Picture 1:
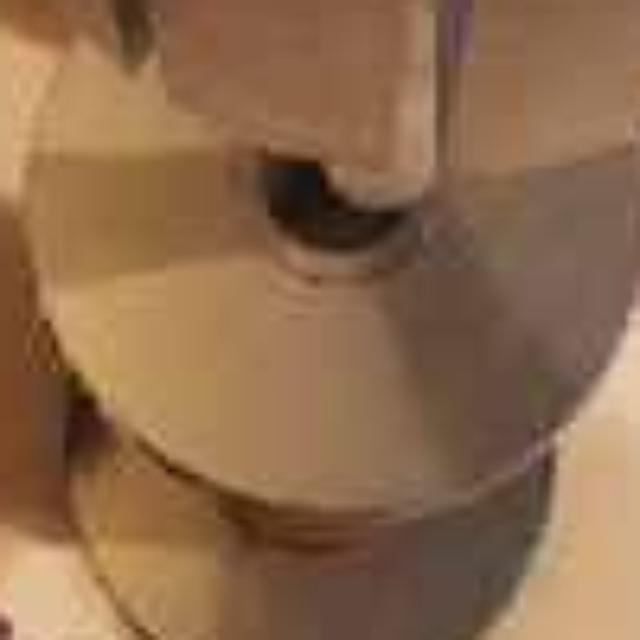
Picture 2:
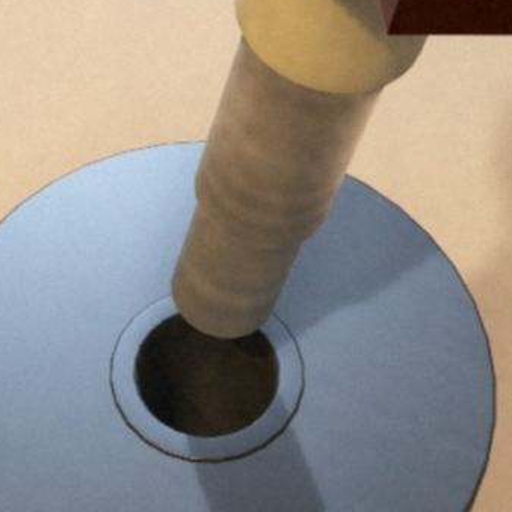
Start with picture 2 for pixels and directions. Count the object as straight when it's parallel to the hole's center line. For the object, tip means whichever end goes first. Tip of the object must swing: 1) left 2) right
2
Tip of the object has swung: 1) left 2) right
1
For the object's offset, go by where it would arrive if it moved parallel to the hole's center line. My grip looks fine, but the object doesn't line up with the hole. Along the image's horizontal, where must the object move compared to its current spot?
To the left of it.
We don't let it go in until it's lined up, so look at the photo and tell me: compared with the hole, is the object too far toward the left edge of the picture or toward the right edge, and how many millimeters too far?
Toward the right edge, 1.4 mm
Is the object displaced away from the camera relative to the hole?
Yes
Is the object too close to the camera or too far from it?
Too far
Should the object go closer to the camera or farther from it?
Closer
